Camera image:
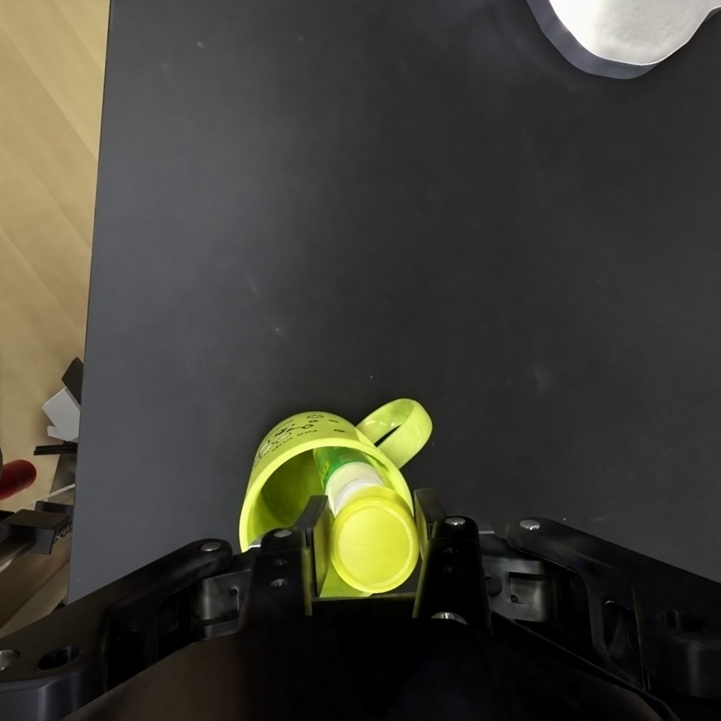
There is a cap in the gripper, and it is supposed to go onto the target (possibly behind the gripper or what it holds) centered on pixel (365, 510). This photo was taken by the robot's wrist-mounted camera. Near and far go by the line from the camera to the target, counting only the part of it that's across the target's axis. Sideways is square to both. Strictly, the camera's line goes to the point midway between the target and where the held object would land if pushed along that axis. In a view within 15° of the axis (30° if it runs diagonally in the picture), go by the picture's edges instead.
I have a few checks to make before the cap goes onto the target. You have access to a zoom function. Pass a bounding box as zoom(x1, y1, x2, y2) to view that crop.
zoom(290, 450, 450, 610)
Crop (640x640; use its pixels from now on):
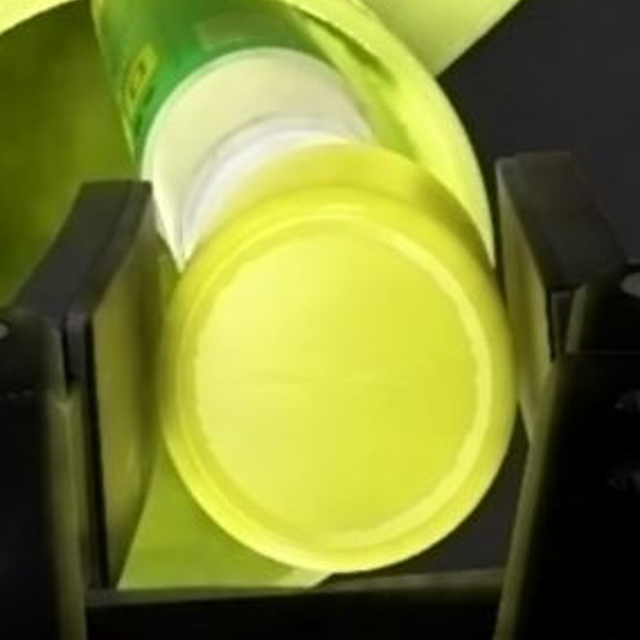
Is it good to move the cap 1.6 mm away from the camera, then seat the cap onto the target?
Not yet. Tilt the cap's back end 7 degrees right and 16 degrees away from the camera, pivoting on its leading end. Then make that move, and push it straight on.
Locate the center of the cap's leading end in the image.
(341, 302)
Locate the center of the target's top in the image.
(300, 243)
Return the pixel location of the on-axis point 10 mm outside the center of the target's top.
(318, 279)
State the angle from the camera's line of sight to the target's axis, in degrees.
24 degrees
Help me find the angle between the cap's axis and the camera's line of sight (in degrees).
12 degrees
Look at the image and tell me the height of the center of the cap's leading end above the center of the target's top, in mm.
20.1 mm
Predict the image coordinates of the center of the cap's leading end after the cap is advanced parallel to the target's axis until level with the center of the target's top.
(301, 226)
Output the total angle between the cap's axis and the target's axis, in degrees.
18 degrees
